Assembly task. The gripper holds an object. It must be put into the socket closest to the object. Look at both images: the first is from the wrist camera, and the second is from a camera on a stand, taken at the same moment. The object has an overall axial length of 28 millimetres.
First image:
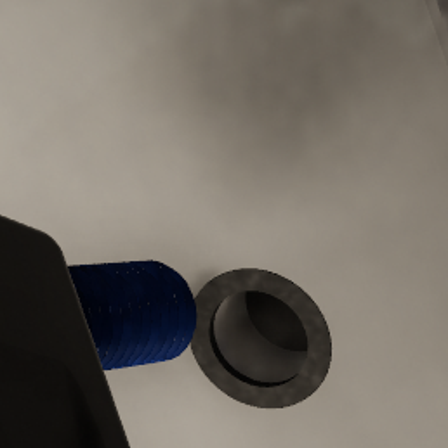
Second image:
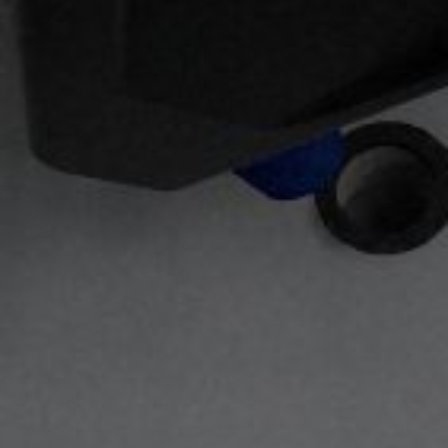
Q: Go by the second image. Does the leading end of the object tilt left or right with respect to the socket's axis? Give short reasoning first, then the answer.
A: Leading end at (294, 153)
10 mm back along its center line: (247, 114)
If it were straight, that would be at (285, 97)
The difference has a component of 38.9 px left
At about 13.85 px/mm, that's 38.9 / 13.85 = 2.8 mm
Its back end leans asin(2.8 / 10) = 16° that way, so its leading end points right
=> Right
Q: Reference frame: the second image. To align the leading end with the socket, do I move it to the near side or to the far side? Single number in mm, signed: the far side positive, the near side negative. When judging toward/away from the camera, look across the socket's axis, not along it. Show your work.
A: The second image: leading end at (294, 153), socket at (385, 187)
The first image: leading end at (152, 311), socket at (257, 339)
Let g be the gap along the axis, d the offset away from the second image's camera, and s the offset to the right in the second image
s ≈ -7.4 mm
In the second image it looks 2.8 mm out along the axis: 0.37 g + 0.92 d + 0.08 s = 2.8
In the first image it looks 4.2 mm out along the axis: 0.48 g - 0.77 d + 0.42 s = 4.2
Solving: g = 12.8 mm, d = -1.5 mm
=> 1.5
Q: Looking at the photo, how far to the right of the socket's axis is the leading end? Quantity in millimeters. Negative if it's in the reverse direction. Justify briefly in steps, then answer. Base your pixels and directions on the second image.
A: Leading end at (294, 153), socket at (385, 187)
Gap along the axis ≈ 12.9 mm
Pushed straight in, it lands at (304, 211)
Its miss has a component of 82.9 px left
Scale that way ≈ 11.28 px/mm
Offset = 82.9 / 11.28 = 7.3 mm
=> -7.3
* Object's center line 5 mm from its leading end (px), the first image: (117, 315)
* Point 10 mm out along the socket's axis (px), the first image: (214, 380)
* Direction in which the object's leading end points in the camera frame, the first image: [0.68, 0.02, 0.74]
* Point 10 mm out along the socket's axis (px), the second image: (386, 140)
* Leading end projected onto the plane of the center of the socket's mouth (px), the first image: (212, 263)
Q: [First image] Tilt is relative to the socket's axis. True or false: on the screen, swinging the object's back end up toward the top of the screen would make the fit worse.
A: True
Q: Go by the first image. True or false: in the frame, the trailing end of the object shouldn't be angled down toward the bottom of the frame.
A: False
